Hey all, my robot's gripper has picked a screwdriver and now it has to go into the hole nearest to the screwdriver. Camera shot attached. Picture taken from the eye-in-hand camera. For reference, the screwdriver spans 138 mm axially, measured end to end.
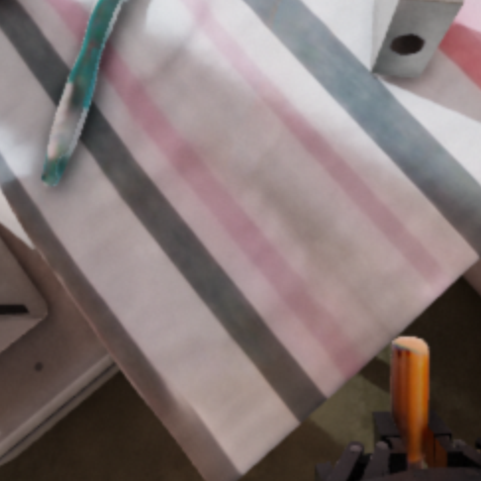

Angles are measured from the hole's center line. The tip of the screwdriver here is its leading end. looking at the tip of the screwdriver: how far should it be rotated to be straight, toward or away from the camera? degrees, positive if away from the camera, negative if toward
+15°

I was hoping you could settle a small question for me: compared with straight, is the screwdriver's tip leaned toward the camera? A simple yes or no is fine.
Yes

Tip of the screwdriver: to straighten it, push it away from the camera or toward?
Away

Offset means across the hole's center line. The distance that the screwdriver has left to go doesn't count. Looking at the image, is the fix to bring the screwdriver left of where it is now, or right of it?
The fix is to bring it left.

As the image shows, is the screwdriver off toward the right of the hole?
Yes
